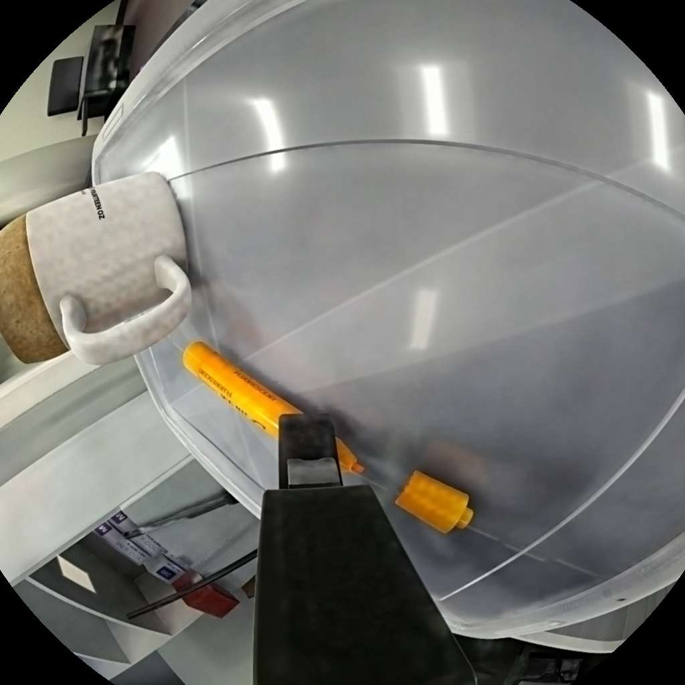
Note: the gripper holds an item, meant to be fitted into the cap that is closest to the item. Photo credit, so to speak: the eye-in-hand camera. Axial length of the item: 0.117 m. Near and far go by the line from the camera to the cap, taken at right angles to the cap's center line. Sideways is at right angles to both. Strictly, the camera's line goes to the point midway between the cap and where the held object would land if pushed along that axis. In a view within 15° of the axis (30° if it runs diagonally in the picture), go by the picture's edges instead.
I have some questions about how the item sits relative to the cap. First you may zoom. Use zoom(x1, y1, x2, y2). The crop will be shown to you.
zoom(310, 430, 430, 550)
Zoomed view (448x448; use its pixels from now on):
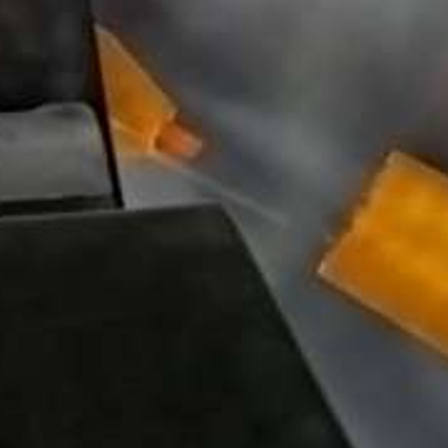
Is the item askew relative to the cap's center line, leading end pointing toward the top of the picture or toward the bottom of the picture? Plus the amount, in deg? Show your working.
Leading end at (198, 154)
10 mm back along its center line: (123, 109)
If it were straight, that would be at (124, 107)
The difference has a component of 2.8 px toward the bottom of the picture
At about 8.72 px/mm, that's 2.8 / 8.72 = 0.3 mm
Its tail end leans asin(0.3 / 10) = 2° that way, so its leading end points toward the top of the picture
=> Up, 2°
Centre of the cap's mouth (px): (356, 211)
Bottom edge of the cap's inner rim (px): (323, 264)
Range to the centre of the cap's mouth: 12.1 cm
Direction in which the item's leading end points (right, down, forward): [0.83, 0.40, -0.39]
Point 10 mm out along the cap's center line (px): (279, 166)
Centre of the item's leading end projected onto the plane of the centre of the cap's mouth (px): (339, 239)
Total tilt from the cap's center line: 2°
